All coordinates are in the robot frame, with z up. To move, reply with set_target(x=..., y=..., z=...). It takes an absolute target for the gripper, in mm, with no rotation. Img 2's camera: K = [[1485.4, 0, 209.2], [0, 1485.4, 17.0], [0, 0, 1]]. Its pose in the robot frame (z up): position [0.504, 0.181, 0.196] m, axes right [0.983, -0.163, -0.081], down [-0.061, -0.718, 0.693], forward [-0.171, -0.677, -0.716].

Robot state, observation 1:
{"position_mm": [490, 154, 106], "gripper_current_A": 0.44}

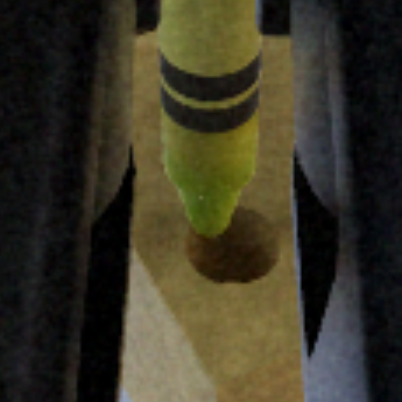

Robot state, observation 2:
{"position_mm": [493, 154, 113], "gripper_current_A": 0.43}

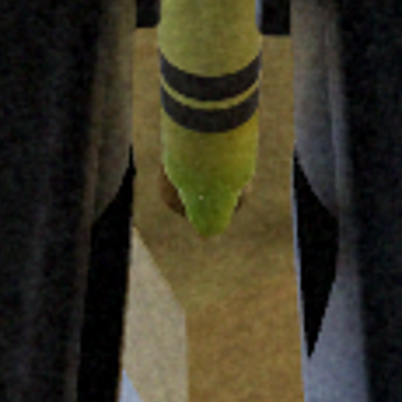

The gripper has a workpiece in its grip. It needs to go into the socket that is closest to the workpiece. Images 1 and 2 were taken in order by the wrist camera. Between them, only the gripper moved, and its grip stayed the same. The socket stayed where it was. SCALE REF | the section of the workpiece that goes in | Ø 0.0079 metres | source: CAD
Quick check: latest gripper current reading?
0.43 A
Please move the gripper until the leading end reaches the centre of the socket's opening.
set_target(x=492, y=152, z=106)
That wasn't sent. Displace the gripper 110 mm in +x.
set_target(x=603, y=154, z=113)
